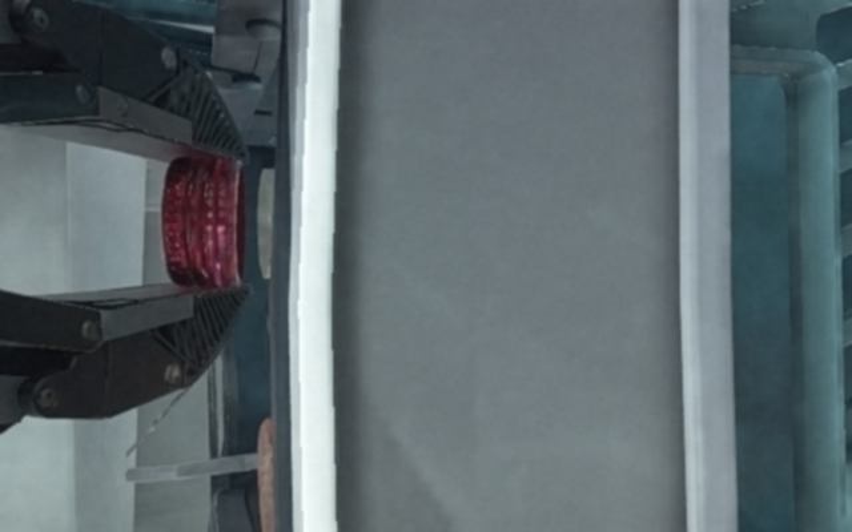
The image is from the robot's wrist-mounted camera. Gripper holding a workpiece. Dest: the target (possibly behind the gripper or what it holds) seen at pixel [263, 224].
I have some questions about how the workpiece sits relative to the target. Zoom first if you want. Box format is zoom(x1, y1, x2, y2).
zoom(90, 130, 300, 340)
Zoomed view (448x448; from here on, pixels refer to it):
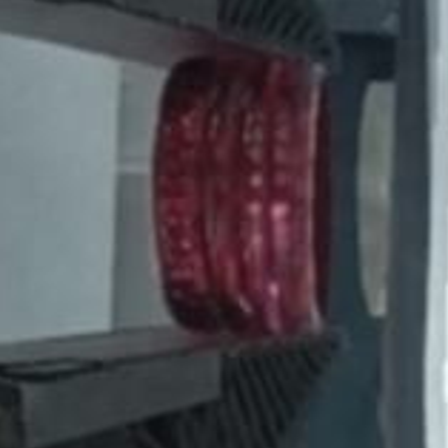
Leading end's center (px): (324, 198)
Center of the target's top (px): (370, 200)
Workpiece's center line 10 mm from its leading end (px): (248, 197)
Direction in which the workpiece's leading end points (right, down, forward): [0.97, 0.01, 0.23]
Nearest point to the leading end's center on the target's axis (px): (324, 199)
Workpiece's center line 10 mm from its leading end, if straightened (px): (248, 198)
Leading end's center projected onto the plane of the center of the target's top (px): (370, 199)

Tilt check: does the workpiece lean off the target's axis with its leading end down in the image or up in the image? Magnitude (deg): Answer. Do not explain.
0.8° down

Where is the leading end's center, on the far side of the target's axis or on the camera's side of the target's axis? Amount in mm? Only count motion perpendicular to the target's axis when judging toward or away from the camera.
Hard to tell from this view: somewhere between 4 mm to the camera's side and 10 mm to the far side. A closer look or another angle would help.

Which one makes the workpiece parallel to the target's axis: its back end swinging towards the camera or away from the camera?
Towards

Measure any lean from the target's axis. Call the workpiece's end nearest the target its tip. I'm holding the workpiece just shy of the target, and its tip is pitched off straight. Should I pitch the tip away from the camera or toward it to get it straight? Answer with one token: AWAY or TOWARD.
AWAY
